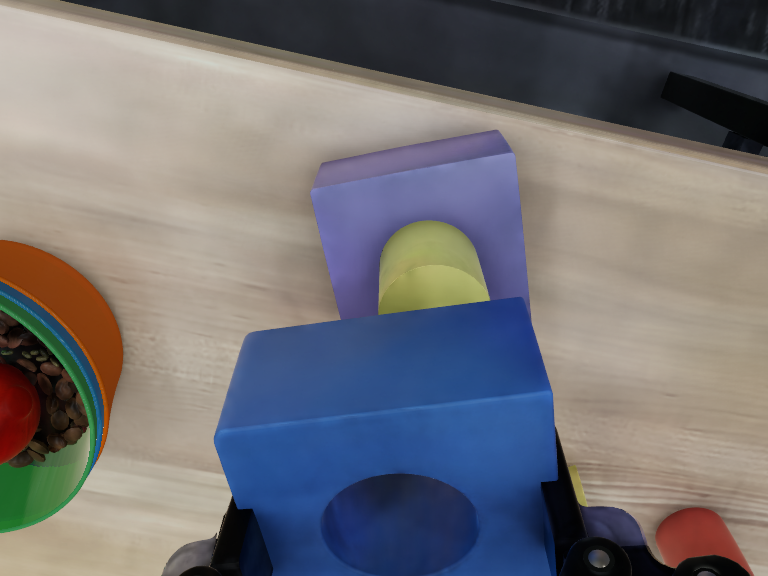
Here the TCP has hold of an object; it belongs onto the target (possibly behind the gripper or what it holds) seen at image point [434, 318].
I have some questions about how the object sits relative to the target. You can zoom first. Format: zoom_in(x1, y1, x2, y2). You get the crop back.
zoom_in(150, 136, 590, 576)
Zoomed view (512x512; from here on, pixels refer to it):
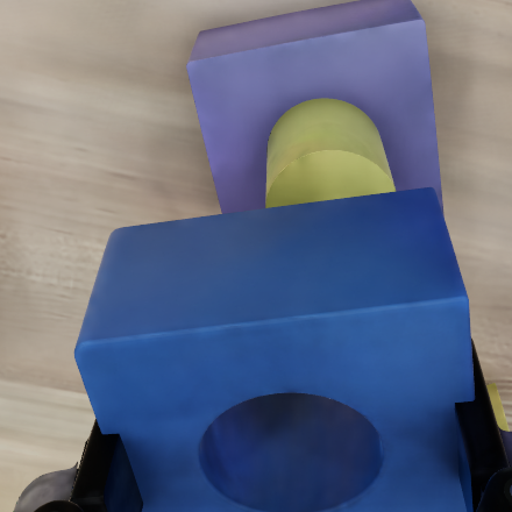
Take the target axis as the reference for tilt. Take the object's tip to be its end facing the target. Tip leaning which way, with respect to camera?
Toward the camera.
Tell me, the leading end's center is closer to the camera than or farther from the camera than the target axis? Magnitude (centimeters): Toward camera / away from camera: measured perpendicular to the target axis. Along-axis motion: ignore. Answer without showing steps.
Farther, 1.3 cm
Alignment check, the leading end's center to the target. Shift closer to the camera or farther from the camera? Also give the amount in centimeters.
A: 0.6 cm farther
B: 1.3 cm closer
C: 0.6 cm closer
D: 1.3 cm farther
B
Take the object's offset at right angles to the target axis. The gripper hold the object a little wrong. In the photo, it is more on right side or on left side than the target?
Left side
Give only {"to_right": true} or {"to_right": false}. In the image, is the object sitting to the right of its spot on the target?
{"to_right": false}
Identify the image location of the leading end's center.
(291, 332)
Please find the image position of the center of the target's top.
(331, 212)
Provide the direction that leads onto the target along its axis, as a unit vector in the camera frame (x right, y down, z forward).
[0.01, -0.43, 0.90]
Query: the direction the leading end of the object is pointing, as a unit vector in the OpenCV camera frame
[0.02, -0.52, 0.86]
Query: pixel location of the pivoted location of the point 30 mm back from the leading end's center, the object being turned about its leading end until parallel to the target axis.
(292, 417)
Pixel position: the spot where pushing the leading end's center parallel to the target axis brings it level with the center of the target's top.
(290, 254)
